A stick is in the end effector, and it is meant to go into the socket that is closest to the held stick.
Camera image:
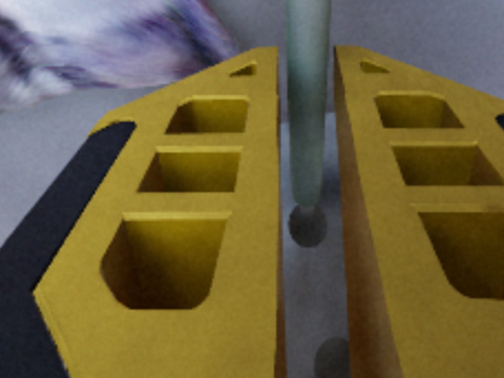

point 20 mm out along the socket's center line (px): (306, 181)
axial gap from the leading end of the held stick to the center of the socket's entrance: 0.8 mm
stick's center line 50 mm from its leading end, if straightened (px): (301, 62)
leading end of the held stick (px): (306, 189)
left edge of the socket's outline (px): (287, 224)
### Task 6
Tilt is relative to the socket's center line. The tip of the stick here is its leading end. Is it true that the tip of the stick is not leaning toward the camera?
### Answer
Yes
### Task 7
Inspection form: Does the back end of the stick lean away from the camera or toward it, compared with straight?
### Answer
The back end leans 4.0° toward the camera.
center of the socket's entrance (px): (307, 224)
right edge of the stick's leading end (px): (321, 189)
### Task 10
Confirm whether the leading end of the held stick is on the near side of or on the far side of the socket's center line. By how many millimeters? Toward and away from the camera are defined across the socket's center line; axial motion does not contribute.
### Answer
far side, 7.4 mm
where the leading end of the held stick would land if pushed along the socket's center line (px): (306, 191)
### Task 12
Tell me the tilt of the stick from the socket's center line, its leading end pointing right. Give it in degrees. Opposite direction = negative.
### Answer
-1.1
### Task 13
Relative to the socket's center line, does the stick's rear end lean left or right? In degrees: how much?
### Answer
right, 1.1°
